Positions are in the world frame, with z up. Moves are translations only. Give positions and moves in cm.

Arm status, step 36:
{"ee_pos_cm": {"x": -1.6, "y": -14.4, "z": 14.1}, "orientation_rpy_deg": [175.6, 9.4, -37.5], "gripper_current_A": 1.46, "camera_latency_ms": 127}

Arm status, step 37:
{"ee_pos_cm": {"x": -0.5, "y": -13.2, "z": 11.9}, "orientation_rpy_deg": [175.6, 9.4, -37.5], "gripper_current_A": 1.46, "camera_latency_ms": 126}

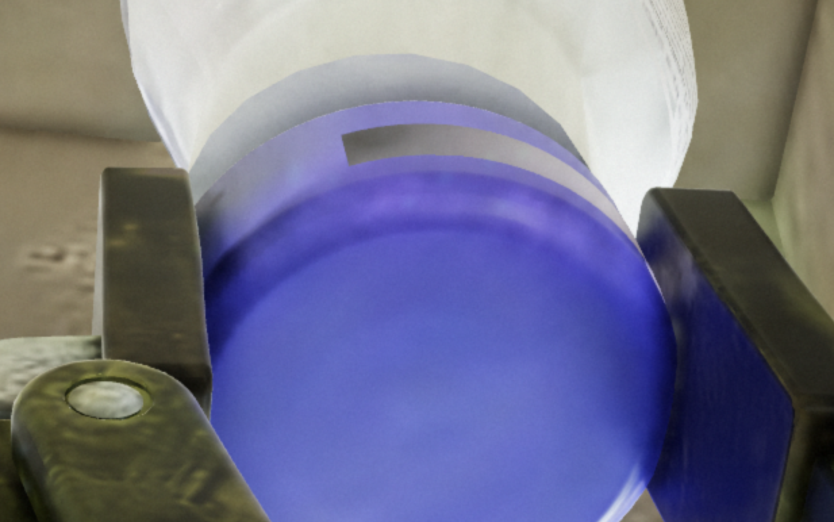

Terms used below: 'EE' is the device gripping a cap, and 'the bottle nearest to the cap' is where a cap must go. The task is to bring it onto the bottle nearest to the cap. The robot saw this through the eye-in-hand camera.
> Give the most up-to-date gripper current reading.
1.46 A
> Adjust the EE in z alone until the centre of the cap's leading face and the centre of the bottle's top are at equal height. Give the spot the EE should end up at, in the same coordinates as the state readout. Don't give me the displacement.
{"x": -0.5, "y": -13.2, "z": 11.3}
